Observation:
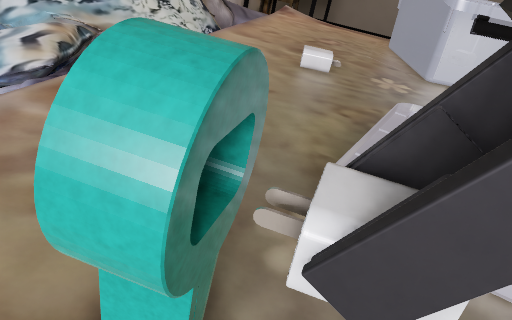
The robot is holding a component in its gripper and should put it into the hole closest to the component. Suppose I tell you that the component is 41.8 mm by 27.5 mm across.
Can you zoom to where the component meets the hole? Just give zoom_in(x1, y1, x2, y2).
zoom_in(90, 20, 390, 320)
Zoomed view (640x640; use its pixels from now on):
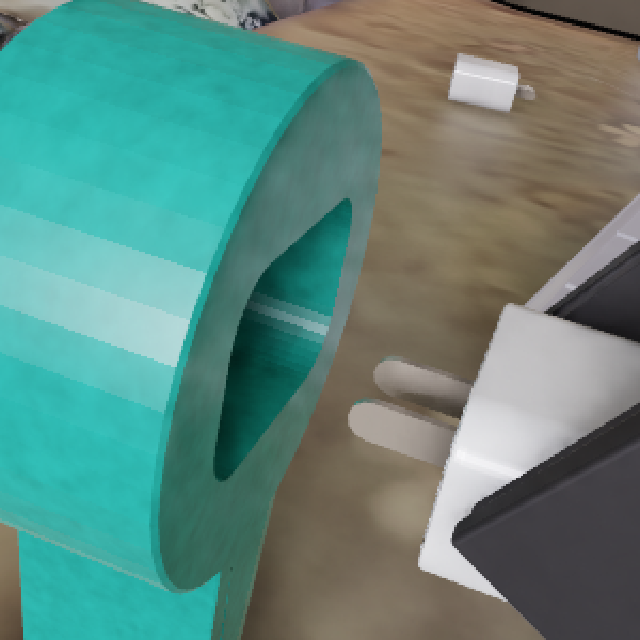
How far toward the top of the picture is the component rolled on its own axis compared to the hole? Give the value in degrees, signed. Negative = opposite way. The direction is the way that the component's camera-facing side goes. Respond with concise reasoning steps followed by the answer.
Across its leading end, its midline runs from (359, 404) to (366, 375)
Matched to the hole, that would run from (359, 404) to (366, 374)
So it's rolled about 2° toward the bottom of the picture
Answer: -2
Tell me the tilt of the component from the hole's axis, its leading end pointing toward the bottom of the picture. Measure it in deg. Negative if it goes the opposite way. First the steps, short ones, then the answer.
Leading end at (362, 389)
20 mm back along its center line: (493, 434)
If it were straight, that would be at (493, 435)
The difference has a component of 0.5 px toward the top of the picture
At about 7.02 px/mm, that's 0.5 / 7.02 = 0.1 mm
Its rear end leans asin(0.1 / 20) = 0° that way
Answer: 0
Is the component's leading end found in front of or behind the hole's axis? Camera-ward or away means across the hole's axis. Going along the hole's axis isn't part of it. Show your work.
Leading end at (362, 389), hole at (290, 330)
Gap along the axis ≈ 12.7 mm
Pushed straight in, it lands at (283, 362)
Its miss has a component of 4.0 px away from the viewer
Scale that way ≈ 1.62 px/mm
Offset = 4.0 / 1.62 = 2.5 mm
Answer: behind
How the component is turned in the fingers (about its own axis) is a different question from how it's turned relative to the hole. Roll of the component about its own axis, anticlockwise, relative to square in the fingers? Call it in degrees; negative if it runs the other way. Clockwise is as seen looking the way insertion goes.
-1
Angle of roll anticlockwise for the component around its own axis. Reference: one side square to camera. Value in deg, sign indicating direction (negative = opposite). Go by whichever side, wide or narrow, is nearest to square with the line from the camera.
34
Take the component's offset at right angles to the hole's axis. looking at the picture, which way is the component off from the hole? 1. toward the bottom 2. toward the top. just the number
1
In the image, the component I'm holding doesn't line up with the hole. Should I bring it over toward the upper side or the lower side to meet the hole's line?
upper
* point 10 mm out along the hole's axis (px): (354, 351)
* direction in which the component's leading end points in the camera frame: [-0.93, -0.30, 0.19]
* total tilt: 0°
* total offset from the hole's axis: 5.5 mm
